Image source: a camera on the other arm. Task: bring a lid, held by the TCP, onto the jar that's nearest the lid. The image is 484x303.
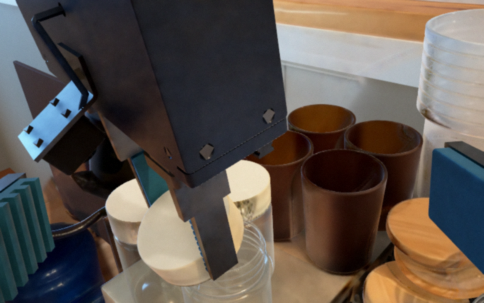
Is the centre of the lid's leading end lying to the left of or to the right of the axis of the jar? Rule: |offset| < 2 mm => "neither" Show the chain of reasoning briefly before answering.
Leading end at (198, 239), jar at (221, 242)
Gap along the axis ≈ 13.8 mm
Pushed straight on, it lands at (200, 255)
Its miss has a component of 22.2 px to the left
Scale that way ≈ 1.57 px/mm
Offset = 22.2 / 1.57 = 14.1 mm
Answer: left
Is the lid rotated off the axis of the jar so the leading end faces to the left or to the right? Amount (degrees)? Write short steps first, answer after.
Leading end at (198, 239)
20 mm back along its center line: (182, 221)
If it were straight, that would be at (193, 213)
The difference has a component of 12.2 px to the left
At about 1.72 px/mm, that's 12.2 / 1.72 = 7.1 mm
Its back end leans asin(7.1 / 20) = 21° that way, so its leading end points to the right
Answer: 21° right
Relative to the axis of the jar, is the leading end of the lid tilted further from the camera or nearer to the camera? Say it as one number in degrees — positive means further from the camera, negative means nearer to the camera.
12
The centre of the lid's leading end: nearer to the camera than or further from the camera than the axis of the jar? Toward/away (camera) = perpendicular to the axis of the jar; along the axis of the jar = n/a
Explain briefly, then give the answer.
Leading end at (198, 239), jar at (221, 242)
Gap along the axis ≈ 13.8 mm
Pushed straight on, it lands at (200, 255)
Its miss has a component of 10.1 px nearer to the camera
Scale that way ≈ 1.07 px/mm
Offset = 10.1 / 1.07 = 9.4 mm
Answer: nearer
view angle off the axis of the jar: 48°
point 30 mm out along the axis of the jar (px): (216, 205)
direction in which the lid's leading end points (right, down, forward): [0.38, 0.64, 0.66]
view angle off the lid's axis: 42°
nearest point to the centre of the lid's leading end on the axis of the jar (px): (219, 225)
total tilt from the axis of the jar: 24°
